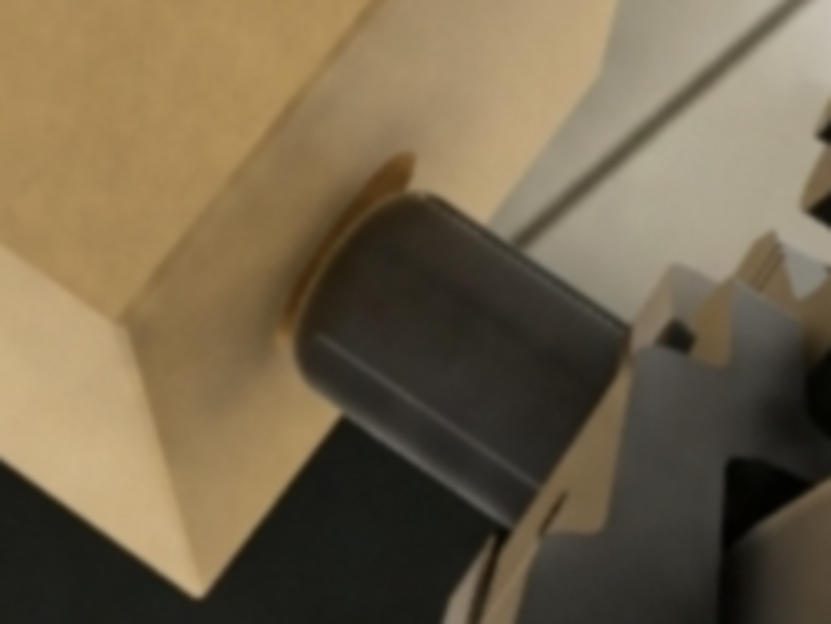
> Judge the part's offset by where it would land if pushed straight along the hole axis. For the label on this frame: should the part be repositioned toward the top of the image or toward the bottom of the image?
Top
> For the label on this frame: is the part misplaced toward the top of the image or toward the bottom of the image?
Bottom
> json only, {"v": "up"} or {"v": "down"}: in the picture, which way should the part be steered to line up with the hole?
{"v": "up"}
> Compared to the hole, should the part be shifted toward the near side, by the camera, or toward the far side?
Toward the far side, 4.8 mm.
